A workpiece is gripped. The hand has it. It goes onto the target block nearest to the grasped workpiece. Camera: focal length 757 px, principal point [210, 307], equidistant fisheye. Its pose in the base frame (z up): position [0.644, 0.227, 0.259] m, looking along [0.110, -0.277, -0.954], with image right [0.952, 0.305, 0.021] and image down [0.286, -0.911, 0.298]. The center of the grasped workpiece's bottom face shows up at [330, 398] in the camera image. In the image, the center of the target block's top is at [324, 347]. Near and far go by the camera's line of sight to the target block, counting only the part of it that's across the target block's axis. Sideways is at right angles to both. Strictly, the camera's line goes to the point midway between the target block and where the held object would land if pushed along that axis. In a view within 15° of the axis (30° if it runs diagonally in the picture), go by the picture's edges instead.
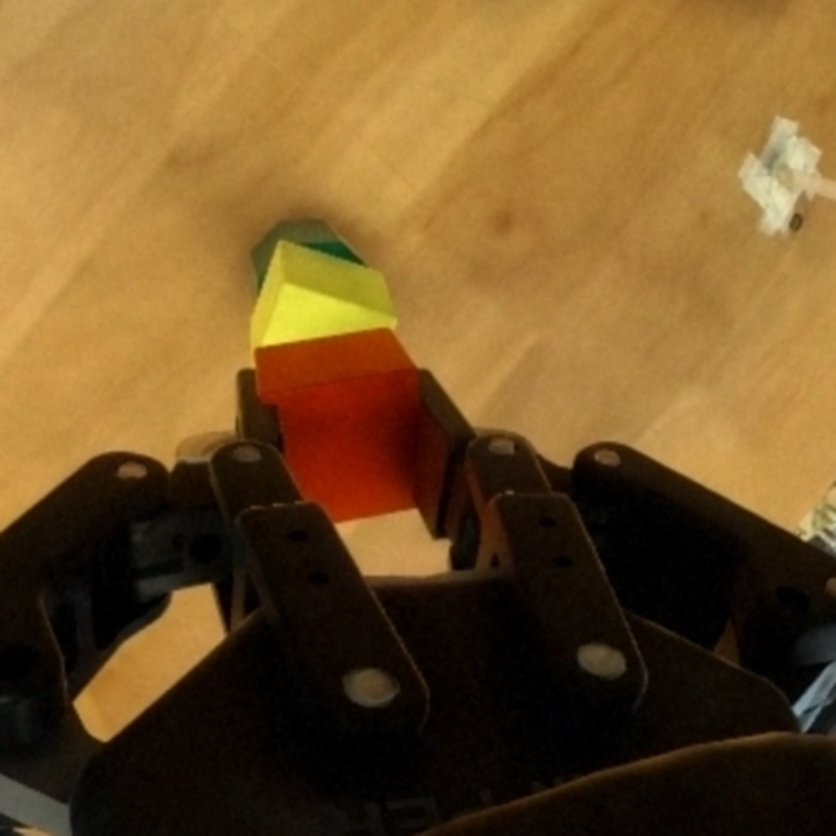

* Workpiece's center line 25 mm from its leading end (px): [349, 446]
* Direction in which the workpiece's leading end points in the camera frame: [-0.02, -0.28, 0.96]
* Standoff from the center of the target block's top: 31.6 mm
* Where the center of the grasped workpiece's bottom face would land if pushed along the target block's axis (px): [310, 351]
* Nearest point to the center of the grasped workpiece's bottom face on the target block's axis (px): [346, 393]
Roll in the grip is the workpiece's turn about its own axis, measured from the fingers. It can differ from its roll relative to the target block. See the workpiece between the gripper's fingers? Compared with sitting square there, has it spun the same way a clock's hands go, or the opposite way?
It has spun the opposite way to a clock's hands, by 9°.
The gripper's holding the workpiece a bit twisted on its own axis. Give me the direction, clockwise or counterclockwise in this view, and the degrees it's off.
Counterclockwise, 9°
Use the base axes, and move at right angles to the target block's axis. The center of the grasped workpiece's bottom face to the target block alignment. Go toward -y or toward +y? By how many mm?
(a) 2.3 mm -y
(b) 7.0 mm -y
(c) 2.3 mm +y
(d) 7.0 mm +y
c
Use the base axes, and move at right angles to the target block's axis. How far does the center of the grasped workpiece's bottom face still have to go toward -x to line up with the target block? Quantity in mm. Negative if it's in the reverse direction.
-3.2
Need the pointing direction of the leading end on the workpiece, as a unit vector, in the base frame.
[0.01, -0.02, -1.00]
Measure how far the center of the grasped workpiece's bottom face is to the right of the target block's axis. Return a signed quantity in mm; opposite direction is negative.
-3.9
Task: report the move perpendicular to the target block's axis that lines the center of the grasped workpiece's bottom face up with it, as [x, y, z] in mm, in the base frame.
[3.2, 2.3, 0.0]
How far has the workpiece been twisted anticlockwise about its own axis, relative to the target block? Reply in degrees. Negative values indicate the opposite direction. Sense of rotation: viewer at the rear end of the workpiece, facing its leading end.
27
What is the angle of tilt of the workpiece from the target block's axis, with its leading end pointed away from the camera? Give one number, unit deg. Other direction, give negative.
1
